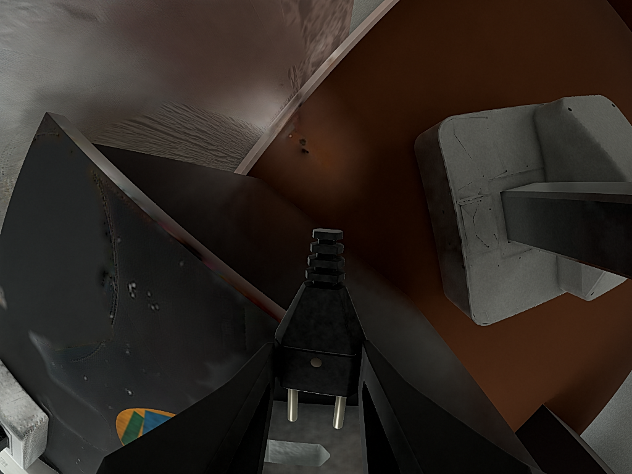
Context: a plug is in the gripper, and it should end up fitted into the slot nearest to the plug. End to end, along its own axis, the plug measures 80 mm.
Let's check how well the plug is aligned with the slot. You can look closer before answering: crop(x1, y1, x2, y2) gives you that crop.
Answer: crop(130, 84, 520, 474)
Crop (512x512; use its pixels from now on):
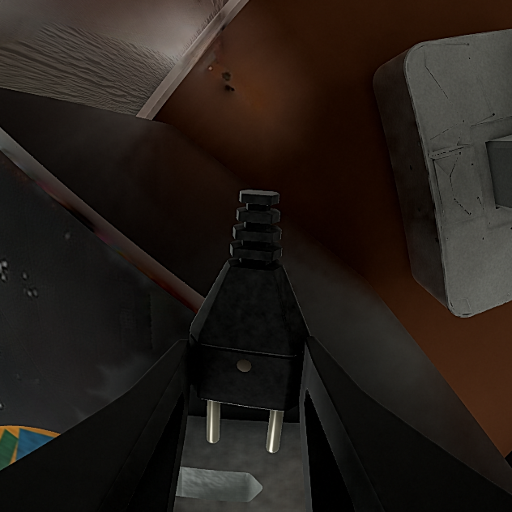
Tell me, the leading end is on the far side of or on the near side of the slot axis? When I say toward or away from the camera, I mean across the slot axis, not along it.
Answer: near side
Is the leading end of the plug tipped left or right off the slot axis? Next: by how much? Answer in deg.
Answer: 1 degree right
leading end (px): (242, 447)
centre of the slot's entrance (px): (212, 484)
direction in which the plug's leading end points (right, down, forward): [-0.06, 0.99, 0.13]
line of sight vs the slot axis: 43 degrees
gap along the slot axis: 22.1 mm
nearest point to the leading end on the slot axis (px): (214, 440)
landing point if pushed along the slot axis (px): (237, 491)
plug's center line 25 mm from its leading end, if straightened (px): (248, 384)
